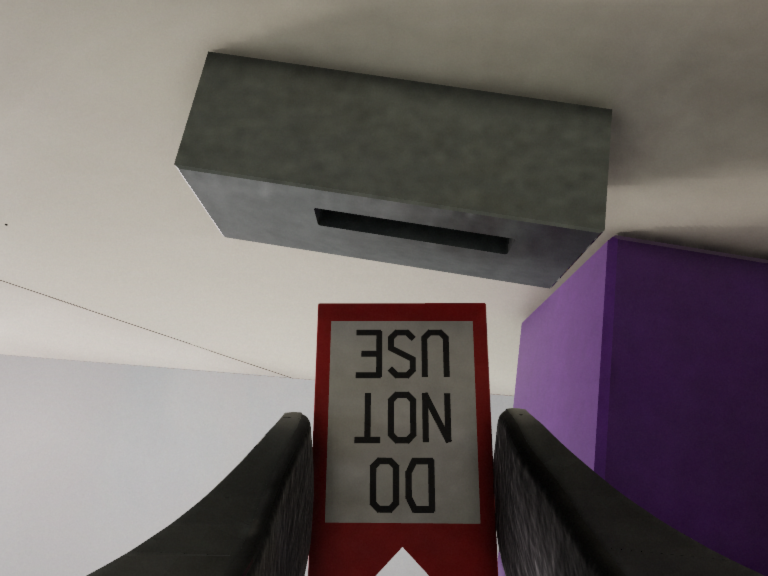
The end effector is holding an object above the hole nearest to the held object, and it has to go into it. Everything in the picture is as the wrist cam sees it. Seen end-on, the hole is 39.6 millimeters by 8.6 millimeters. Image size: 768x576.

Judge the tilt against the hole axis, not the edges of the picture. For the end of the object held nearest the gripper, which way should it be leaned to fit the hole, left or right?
left
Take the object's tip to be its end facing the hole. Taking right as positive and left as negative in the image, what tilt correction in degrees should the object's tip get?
9°
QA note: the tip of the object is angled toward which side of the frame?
Left
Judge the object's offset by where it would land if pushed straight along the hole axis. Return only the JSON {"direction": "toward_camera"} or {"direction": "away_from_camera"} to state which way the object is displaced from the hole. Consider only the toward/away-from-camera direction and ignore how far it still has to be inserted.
{"direction": "away_from_camera"}
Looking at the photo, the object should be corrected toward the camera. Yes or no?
Yes
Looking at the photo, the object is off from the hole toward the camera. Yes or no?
No
